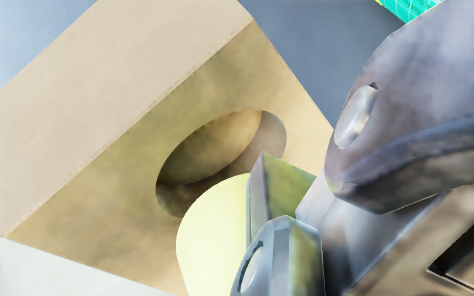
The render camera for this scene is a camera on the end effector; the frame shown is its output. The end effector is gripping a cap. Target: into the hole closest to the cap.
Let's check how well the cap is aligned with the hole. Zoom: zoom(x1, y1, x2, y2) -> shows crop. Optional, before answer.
zoom(80, 10, 360, 290)
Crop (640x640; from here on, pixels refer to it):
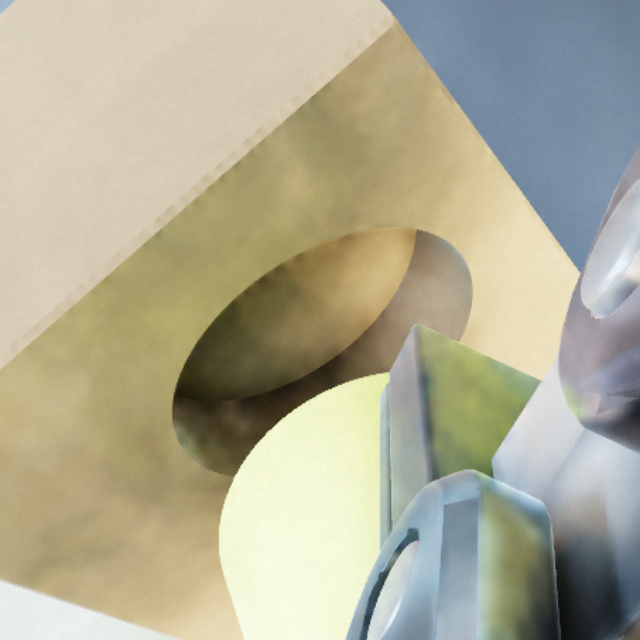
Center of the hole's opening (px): (329, 360)
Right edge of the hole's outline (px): (468, 266)
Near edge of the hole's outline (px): (271, 270)
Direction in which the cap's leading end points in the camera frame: [-0.28, -0.43, 0.86]
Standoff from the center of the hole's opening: 0.017 m
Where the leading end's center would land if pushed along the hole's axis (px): (296, 385)
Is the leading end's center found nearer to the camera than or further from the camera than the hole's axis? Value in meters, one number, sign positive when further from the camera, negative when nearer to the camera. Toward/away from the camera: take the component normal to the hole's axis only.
0.000
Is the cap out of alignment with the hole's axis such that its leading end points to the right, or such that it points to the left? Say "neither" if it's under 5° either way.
neither
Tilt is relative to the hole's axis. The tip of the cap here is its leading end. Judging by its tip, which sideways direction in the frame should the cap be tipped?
Left
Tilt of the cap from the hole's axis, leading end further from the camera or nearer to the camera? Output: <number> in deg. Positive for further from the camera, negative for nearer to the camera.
24
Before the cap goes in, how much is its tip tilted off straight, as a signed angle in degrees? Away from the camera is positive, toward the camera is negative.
+24°
